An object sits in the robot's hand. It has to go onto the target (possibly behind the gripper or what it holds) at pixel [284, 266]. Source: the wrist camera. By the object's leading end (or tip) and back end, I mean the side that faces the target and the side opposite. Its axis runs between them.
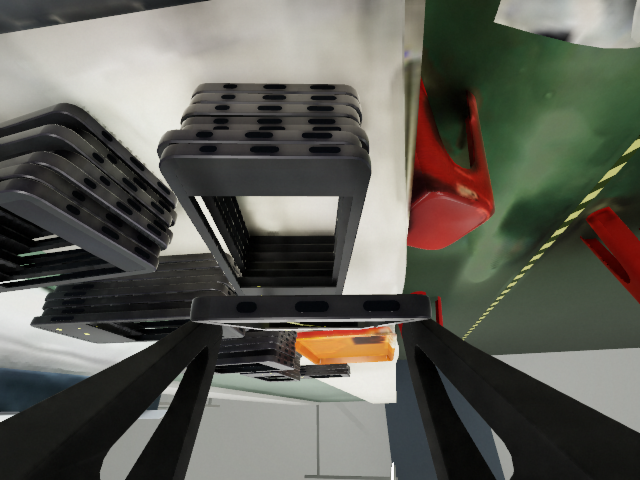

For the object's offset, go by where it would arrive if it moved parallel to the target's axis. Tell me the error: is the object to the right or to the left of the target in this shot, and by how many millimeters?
To the right, 17.2 millimeters

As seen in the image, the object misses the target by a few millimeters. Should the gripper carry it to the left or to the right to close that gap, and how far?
To the left, 17.2 mm

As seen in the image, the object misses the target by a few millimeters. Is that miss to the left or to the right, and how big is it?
To the right, 17.2 mm

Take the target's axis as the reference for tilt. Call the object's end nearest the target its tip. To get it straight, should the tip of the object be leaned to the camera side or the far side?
Lean it 13° to the far side.

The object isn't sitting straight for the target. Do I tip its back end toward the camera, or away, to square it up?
Toward

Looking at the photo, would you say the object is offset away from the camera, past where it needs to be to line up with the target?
Yes

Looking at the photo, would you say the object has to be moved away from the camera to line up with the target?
No

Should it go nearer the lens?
Yes
